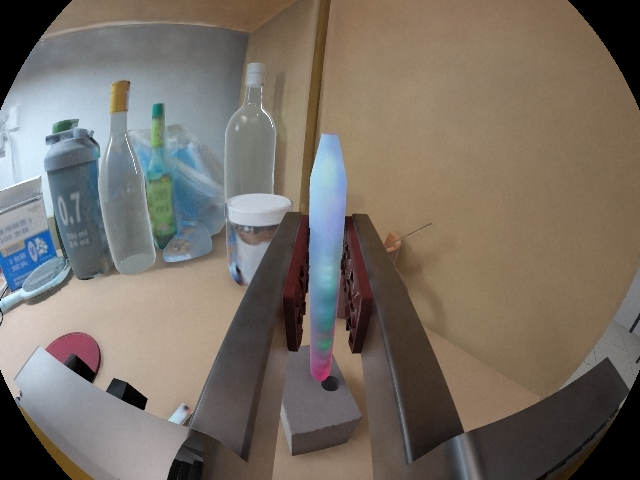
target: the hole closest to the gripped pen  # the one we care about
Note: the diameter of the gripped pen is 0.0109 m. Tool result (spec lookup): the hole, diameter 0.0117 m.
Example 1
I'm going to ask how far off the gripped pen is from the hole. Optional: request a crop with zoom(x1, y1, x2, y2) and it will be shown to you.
zoom(260, 320, 360, 420)
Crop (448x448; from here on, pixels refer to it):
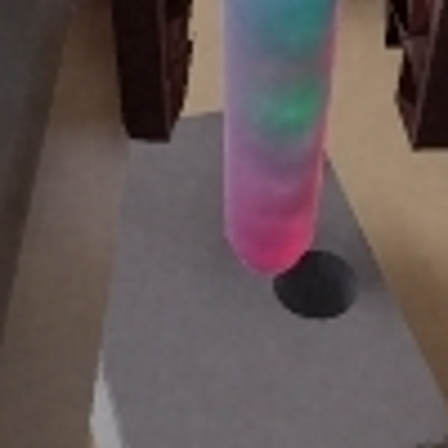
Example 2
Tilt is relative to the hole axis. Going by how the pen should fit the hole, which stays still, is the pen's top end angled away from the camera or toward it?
The top end is angled 9 degrees toward the camera.
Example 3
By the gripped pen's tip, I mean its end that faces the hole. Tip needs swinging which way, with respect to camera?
Toward the camera.
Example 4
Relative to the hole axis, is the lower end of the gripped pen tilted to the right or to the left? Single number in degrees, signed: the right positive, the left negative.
3
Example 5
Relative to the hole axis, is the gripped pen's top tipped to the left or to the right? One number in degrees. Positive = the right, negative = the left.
-3
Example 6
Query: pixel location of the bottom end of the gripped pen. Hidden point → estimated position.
[269, 248]
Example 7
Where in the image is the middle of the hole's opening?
[316, 284]
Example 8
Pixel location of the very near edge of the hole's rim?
[309, 319]
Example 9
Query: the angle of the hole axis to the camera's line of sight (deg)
32
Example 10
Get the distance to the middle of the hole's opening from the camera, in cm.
15.4 cm
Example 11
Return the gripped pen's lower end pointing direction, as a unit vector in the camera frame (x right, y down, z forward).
[-0.02, 0.85, 0.53]
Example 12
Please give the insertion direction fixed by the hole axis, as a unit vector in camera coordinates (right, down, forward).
[-0.09, 0.91, 0.40]
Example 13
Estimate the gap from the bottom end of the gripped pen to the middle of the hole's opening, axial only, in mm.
8
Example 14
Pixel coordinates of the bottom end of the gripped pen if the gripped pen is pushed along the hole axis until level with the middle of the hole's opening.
[263, 280]
